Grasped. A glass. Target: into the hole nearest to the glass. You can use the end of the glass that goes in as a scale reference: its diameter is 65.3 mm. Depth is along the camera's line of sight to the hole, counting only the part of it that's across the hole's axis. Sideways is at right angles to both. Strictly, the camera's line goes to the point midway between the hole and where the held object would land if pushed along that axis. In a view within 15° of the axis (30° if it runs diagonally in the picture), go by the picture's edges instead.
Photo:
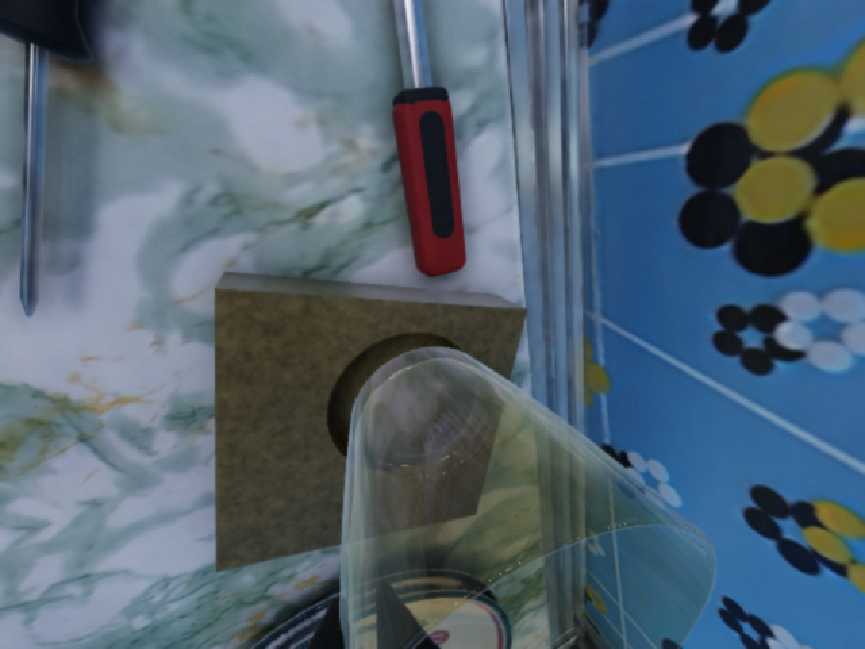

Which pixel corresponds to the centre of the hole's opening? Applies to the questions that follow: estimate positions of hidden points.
[407, 405]
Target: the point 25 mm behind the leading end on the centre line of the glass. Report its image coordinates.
[443, 450]
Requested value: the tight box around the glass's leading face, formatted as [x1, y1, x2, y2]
[352, 345, 489, 466]
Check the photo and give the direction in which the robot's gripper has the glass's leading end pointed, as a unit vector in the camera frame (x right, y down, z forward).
[-0.30, -0.37, 0.88]
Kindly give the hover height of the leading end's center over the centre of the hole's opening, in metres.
0.0042 m
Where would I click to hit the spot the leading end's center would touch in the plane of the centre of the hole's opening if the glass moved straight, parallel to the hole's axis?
[420, 404]
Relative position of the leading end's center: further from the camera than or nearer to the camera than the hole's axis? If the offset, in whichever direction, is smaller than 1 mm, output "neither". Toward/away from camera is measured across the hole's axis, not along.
Further
